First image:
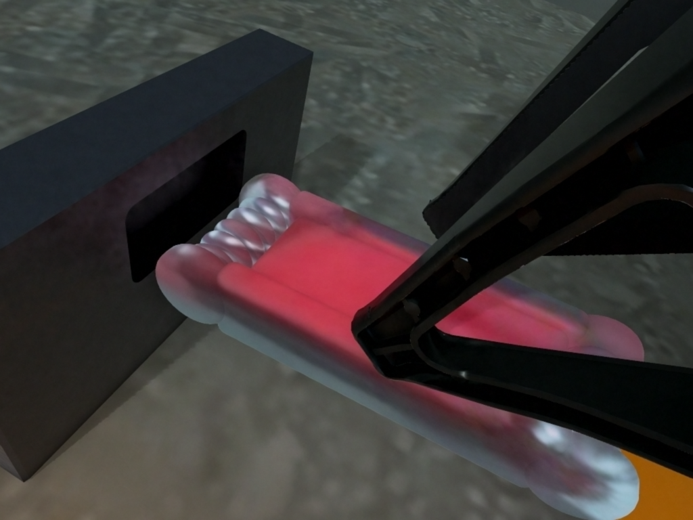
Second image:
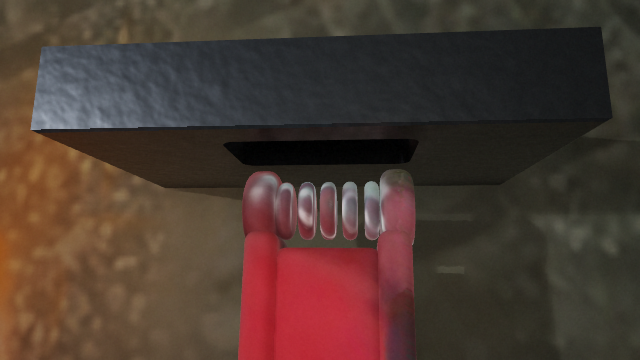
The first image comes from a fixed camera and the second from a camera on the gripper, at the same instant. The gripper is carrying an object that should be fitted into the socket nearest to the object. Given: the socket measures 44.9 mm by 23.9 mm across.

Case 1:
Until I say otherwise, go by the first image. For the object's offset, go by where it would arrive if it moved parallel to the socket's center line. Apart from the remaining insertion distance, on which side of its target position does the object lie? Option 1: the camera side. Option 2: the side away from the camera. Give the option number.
2
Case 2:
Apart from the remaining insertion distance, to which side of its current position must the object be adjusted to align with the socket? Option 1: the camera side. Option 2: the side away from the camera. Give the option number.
1
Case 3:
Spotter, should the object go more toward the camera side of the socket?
Yes
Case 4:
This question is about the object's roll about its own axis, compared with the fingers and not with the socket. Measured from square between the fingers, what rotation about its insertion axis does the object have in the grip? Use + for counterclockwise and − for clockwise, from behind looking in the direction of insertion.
4°
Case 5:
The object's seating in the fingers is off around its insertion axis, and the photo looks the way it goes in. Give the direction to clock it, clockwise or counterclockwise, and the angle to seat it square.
clockwise, 4°
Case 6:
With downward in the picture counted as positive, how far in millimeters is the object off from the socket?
+4.4 mm
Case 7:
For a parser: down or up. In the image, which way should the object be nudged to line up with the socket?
up
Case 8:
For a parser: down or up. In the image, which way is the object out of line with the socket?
down
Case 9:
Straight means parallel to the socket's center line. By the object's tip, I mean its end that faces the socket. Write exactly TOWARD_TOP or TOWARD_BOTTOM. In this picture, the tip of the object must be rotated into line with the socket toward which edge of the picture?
TOWARD_TOP
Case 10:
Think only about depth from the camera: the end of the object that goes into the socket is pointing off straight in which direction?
Away from the camera
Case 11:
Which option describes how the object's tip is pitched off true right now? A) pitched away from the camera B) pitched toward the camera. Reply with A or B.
A
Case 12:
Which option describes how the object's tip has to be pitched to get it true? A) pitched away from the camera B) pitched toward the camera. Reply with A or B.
B
